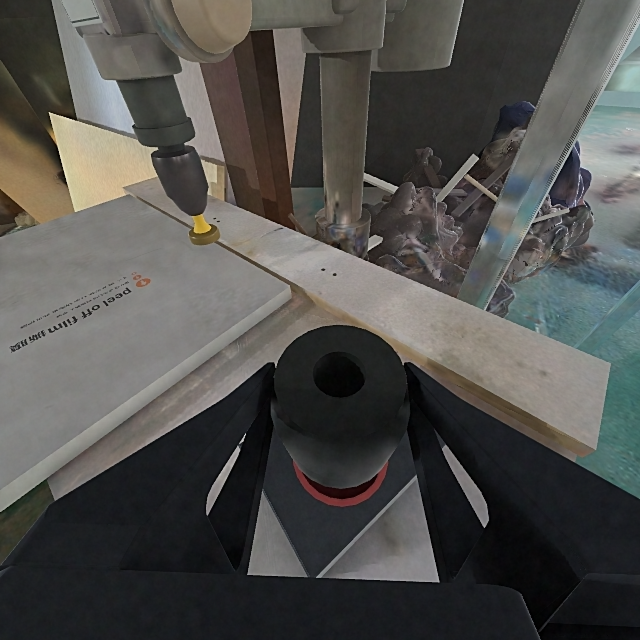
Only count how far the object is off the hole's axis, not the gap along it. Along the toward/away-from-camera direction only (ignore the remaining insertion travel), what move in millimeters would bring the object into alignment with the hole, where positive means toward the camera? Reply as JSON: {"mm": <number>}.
{"mm": -9}
